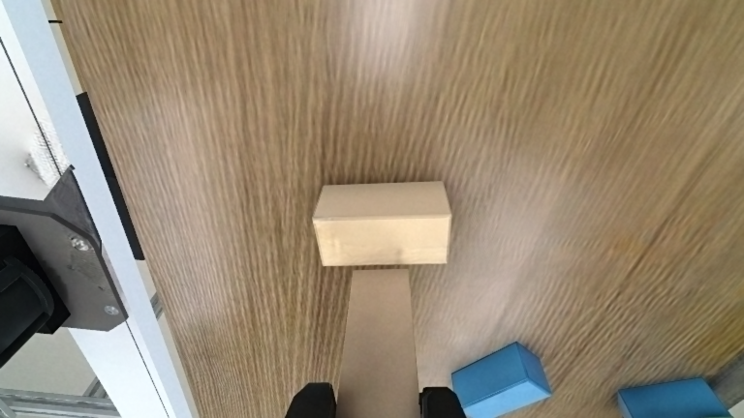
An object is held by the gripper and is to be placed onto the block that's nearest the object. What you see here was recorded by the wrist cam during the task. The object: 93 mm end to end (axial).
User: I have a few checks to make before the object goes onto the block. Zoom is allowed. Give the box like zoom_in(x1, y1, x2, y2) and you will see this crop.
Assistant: zoom_in(250, 138, 530, 418)
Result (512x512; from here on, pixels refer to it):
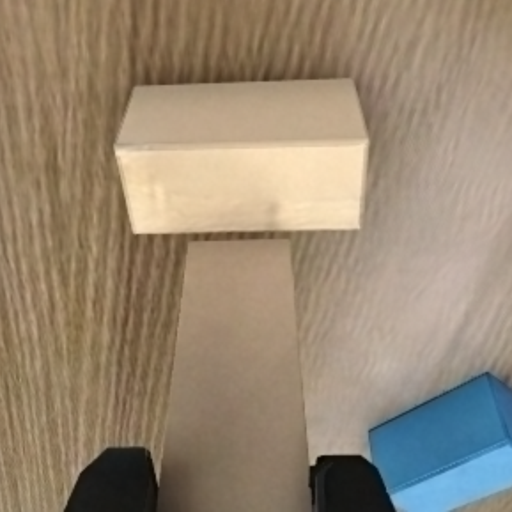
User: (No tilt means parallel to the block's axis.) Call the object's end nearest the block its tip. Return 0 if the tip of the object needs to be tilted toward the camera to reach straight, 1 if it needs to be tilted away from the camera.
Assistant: 0
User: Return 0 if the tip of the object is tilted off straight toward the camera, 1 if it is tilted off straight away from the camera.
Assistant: 1
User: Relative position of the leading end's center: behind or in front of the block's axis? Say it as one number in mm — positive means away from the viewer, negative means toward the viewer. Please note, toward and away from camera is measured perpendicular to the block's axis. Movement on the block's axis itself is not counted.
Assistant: 25
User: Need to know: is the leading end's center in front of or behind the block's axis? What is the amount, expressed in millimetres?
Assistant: behind, 25 mm
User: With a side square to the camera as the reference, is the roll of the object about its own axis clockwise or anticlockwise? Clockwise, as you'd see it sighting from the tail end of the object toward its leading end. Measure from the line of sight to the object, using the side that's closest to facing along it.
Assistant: anticlockwise
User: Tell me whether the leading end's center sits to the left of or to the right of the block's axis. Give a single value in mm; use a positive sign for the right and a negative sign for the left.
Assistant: 0
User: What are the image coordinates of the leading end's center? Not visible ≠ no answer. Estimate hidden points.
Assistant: (240, 267)
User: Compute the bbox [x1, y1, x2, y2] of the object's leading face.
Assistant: [188, 237, 291, 295]
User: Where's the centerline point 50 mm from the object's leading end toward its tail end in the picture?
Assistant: (236, 417)
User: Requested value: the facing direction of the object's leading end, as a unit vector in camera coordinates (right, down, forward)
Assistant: [0.04, -0.42, 0.91]
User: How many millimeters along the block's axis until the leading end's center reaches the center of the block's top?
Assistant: 3 mm
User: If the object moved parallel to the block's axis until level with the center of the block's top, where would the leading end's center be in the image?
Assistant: (240, 260)
